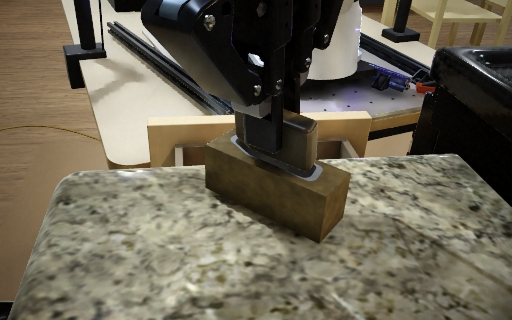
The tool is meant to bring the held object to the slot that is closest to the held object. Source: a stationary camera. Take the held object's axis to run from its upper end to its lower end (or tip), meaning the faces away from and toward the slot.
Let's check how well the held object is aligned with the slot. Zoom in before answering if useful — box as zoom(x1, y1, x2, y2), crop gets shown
zoom(210, 90, 350, 230)
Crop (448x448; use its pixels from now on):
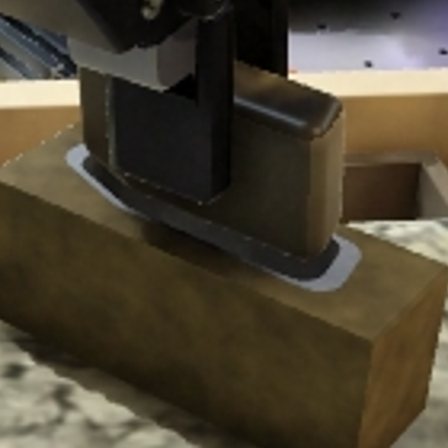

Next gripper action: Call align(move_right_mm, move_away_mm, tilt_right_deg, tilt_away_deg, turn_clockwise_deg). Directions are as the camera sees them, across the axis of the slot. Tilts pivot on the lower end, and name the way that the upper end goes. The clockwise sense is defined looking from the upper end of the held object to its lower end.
align(-0.1, 0.4, 4, 6, 0)
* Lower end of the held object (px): (200, 198)
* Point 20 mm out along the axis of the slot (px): (206, 114)
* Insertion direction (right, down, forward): [-0.05, 0.84, 0.53]
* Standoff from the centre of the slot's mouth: 3.0 mm
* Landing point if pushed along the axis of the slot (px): (199, 212)
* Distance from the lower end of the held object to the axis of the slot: 0.4 mm
